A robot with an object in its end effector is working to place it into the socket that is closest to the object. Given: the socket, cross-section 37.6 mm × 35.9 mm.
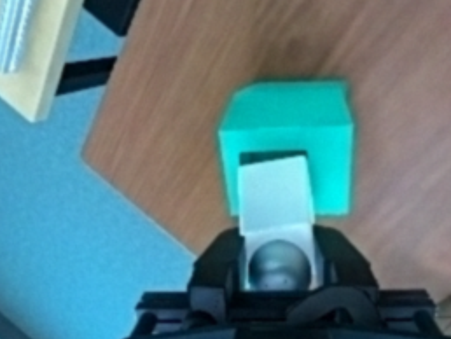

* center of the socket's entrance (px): (274,179)
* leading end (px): (276,187)
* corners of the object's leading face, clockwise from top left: (237,165), (305,153), (313,208), (250,217)
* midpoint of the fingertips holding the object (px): (280,247)
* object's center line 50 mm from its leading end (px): (280,247)
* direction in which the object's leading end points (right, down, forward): [0.01, -0.49, 0.87]
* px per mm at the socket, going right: 1.8
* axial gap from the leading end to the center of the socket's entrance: 0.6 cm
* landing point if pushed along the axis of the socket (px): (277,181)

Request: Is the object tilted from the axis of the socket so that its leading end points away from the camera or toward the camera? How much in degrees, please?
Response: away, 2 degrees

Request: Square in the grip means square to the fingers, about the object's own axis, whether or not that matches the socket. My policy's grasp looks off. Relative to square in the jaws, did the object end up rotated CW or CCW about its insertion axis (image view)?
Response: CCW

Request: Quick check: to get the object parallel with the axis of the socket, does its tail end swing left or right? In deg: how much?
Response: left, 4 degrees

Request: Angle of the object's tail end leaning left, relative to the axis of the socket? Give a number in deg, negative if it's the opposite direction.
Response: -4

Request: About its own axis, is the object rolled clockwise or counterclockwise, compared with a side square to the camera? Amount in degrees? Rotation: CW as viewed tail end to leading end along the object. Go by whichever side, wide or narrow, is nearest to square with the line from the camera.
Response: counterclockwise, 7 degrees

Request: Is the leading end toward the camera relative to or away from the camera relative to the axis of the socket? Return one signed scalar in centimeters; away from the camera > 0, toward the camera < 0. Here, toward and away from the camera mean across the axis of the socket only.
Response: 0.1

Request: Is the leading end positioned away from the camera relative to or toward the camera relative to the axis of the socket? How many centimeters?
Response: away, 0.1 cm

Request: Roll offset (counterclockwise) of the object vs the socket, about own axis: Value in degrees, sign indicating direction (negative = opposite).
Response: 7

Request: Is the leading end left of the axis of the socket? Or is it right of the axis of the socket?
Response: right

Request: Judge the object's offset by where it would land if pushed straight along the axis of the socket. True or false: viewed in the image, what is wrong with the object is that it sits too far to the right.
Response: True
